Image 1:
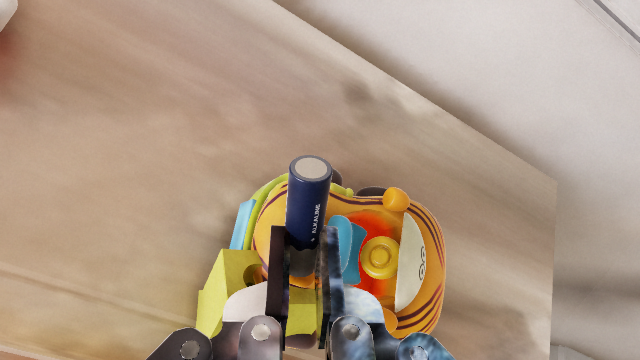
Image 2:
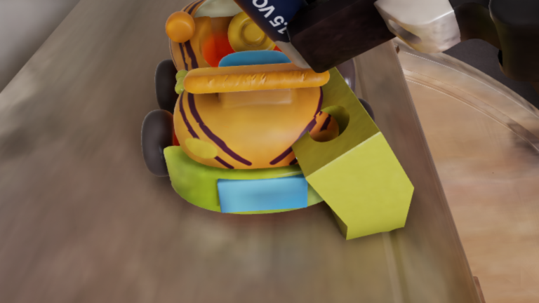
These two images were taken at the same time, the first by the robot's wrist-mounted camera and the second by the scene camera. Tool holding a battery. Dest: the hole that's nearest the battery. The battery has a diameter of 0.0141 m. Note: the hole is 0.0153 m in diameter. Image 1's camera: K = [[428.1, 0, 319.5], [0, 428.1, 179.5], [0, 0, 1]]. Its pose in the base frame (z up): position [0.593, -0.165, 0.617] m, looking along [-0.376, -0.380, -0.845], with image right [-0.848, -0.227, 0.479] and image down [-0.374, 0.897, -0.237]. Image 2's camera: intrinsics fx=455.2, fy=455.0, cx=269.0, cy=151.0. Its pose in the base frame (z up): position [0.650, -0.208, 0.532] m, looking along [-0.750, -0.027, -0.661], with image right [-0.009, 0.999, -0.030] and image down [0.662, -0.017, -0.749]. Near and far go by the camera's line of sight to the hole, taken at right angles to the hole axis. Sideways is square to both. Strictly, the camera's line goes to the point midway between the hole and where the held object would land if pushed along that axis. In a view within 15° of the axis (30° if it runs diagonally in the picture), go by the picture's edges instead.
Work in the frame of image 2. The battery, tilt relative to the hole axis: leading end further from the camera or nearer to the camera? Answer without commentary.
further
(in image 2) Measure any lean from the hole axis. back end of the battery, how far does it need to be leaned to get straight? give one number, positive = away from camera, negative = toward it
+17°
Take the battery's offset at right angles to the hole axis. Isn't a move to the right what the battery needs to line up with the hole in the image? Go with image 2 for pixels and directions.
No
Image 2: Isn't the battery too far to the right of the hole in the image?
Yes
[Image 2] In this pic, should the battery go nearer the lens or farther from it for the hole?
Nearer
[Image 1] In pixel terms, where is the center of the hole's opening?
[260, 278]
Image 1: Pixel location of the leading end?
[299, 265]
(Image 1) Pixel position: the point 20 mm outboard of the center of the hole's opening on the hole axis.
[275, 251]
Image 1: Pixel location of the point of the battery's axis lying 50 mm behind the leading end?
[311, 168]
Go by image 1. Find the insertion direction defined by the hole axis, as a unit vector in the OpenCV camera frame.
[-0.40, 0.69, 0.61]
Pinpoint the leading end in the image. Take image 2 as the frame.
[312, 49]
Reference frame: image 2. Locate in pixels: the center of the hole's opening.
[328, 123]
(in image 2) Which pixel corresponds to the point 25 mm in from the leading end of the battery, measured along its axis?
[274, 5]
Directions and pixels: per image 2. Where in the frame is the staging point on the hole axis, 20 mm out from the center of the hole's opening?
[301, 85]
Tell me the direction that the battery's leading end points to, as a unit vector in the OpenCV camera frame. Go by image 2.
[0.47, 0.29, 0.83]
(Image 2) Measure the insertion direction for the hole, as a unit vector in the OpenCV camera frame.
[0.50, 0.55, 0.67]
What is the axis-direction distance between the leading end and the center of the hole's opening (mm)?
24 mm
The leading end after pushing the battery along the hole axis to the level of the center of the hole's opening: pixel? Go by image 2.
[342, 97]
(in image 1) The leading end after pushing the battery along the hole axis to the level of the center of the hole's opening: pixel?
[278, 296]
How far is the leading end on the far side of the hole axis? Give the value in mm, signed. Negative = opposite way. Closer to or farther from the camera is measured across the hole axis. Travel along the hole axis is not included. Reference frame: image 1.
-3
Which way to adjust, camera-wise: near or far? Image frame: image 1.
Far.
